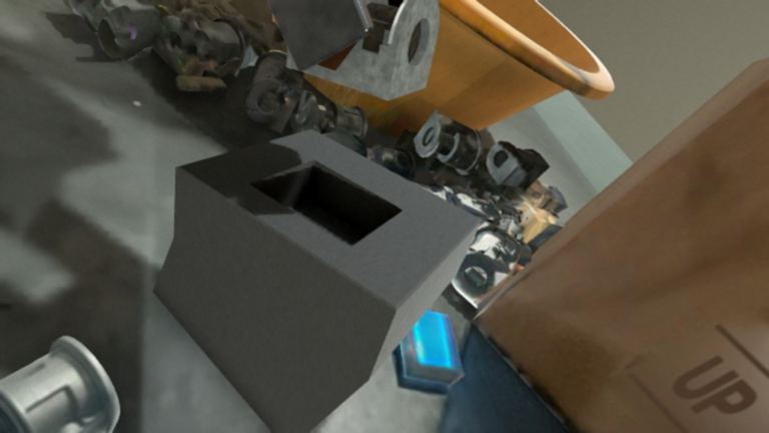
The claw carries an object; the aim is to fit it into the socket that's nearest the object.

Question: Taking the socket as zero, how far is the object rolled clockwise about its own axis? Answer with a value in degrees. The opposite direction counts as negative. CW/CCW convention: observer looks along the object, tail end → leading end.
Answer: -3
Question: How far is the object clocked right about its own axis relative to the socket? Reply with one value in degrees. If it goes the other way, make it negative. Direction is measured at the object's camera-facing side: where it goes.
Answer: 3
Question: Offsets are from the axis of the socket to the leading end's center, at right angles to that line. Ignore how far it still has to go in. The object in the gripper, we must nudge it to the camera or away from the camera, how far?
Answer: To the camera, 18.6 mm.
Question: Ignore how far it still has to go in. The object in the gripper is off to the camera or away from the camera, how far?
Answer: Away from the camera, 18.6 mm.
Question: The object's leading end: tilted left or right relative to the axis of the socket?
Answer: right
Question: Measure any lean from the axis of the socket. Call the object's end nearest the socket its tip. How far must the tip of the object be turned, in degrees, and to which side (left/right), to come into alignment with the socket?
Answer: 5 degrees, left
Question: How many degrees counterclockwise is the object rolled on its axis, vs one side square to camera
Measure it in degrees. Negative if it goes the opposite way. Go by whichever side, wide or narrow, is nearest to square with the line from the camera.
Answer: -29
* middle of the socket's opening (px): (329, 197)
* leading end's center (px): (358, 77)
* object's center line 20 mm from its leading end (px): (368, 11)
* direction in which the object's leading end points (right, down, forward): [-0.18, 0.85, 0.50]
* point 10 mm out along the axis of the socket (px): (336, 171)
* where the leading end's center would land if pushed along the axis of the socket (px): (335, 172)
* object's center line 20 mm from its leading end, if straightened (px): (374, 13)
